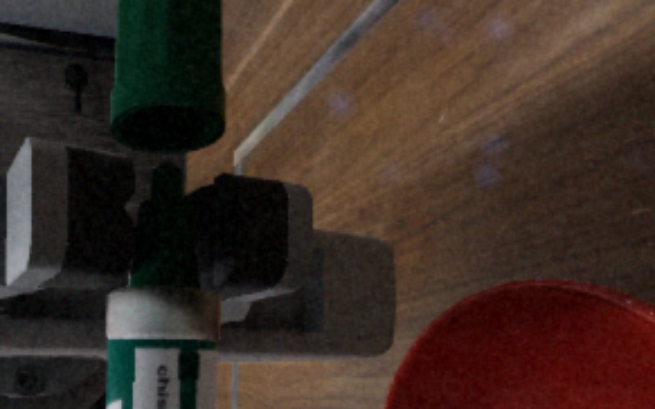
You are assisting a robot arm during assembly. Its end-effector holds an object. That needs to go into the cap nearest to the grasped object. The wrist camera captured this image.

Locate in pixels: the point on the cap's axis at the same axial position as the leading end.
[167, 166]
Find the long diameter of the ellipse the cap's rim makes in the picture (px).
97 px
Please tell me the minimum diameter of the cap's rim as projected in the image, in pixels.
45 px
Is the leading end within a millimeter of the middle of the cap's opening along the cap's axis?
No
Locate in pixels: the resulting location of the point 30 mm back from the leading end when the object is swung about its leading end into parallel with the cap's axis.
[164, 360]
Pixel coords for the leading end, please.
[166, 158]
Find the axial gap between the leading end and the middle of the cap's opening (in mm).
6 mm
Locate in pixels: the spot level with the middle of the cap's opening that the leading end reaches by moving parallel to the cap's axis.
[167, 120]
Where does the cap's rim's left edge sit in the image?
[119, 131]
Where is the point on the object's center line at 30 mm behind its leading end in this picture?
[162, 361]
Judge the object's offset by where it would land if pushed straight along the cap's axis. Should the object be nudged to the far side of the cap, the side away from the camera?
Yes
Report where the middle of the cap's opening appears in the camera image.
[167, 130]
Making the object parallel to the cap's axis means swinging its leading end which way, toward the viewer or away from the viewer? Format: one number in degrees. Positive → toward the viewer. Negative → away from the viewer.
-2
